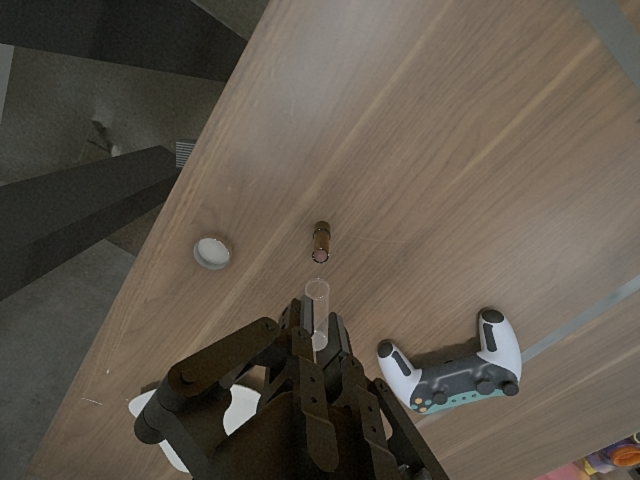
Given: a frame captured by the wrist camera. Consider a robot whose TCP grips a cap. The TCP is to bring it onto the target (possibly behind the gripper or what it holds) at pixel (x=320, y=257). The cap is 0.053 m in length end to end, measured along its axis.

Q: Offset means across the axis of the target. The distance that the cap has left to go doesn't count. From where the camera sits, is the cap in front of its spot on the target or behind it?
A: behind
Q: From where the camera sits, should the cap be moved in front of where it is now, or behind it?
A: in front
